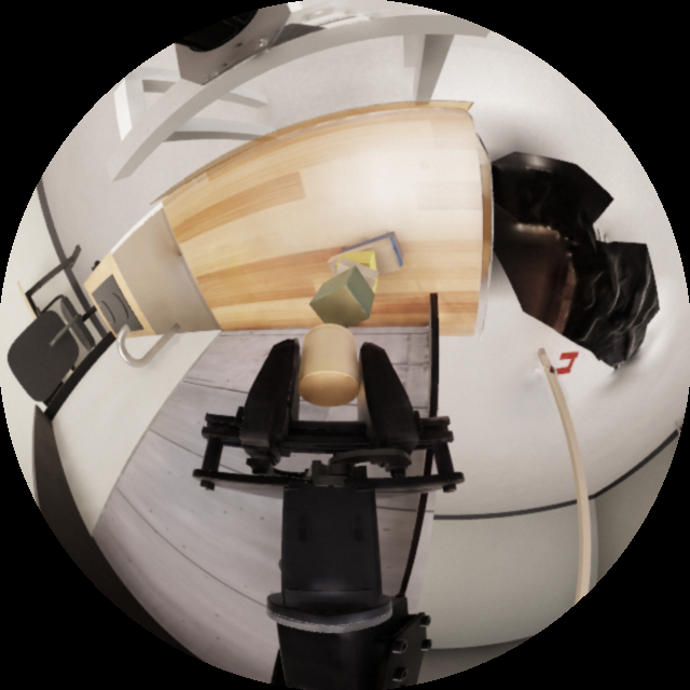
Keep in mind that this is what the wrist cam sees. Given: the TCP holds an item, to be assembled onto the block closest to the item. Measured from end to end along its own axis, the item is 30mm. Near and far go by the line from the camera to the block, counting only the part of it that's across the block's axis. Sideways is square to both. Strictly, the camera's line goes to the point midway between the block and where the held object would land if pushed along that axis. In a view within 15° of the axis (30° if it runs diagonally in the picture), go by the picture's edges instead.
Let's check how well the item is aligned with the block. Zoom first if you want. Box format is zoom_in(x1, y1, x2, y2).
zoom_in(240, 240, 410, 410)
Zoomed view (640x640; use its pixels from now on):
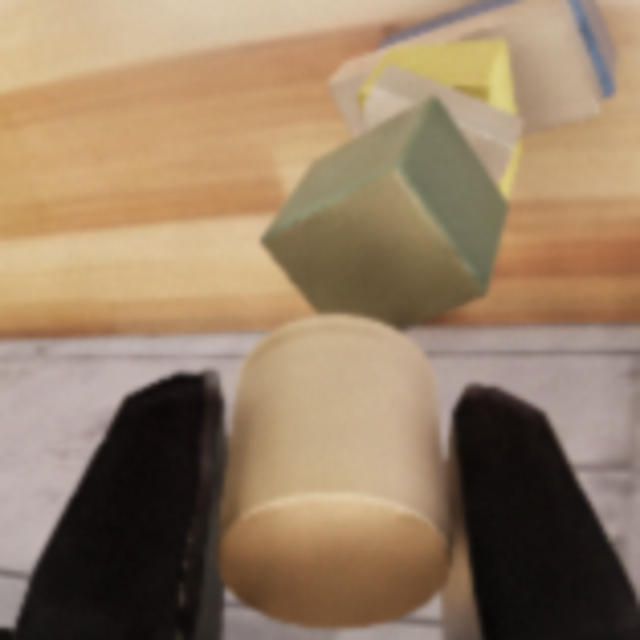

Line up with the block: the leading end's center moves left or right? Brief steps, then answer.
Leading end at (336, 390), block at (370, 268)
Gap along the axis ≈ 30.8 mm
Pushed straight on, it lands at (389, 269)
Its miss has a component of 17.6 px right
Scale that way ≈ 6.04 px/mm
Offset = 17.6 / 6.04 = 2.9 mm
=> left

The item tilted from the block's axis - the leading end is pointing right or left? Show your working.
Leading end at (336, 390)
30 mm back along its center line: (333, 567)
If it were straight, that would be at (266, 555)
The difference has a component of 66.4 px right
At about 8.5 px/mm, that's 66.4 / 8.5 = 7.8 mm
Its rear end leans asin(7.8 / 30) = 15° that way, so its leading end points left
=> left
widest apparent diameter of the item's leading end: 199 px
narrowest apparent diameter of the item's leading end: 143 px
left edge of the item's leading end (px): (240, 366)
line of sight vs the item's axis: 44 deg
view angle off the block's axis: 37 deg
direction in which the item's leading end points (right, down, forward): [-0.03, -0.70, 0.71]
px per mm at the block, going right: 6.0
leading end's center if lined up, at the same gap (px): (314, 389)
